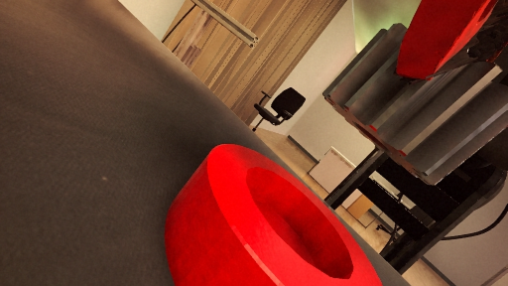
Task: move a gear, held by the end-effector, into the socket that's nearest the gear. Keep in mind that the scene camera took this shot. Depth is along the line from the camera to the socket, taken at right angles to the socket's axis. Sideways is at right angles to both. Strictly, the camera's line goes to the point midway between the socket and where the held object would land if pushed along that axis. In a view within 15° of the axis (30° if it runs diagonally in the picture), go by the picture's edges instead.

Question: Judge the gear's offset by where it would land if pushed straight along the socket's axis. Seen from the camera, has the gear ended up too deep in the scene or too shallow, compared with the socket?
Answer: Too deep

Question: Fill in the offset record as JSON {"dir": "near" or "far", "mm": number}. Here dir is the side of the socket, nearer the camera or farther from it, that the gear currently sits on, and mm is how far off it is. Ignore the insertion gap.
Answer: {"dir": "far", "mm": 5}

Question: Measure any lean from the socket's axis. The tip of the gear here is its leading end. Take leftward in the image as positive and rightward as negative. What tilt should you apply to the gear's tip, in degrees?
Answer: -2.2°

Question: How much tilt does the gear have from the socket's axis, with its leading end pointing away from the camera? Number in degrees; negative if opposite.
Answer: +0.1

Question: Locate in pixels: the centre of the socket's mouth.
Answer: (298, 213)

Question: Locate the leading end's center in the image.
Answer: (371, 137)

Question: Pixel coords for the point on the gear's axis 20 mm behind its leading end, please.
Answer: (422, 88)

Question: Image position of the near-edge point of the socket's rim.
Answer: (277, 235)

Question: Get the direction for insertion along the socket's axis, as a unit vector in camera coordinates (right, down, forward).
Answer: [-0.62, 0.75, 0.24]

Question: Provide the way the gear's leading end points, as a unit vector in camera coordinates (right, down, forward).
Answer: [-0.64, 0.72, 0.26]

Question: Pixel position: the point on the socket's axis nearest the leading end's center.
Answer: (373, 137)

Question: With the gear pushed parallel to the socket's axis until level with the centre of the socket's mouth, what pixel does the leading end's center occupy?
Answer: (301, 208)
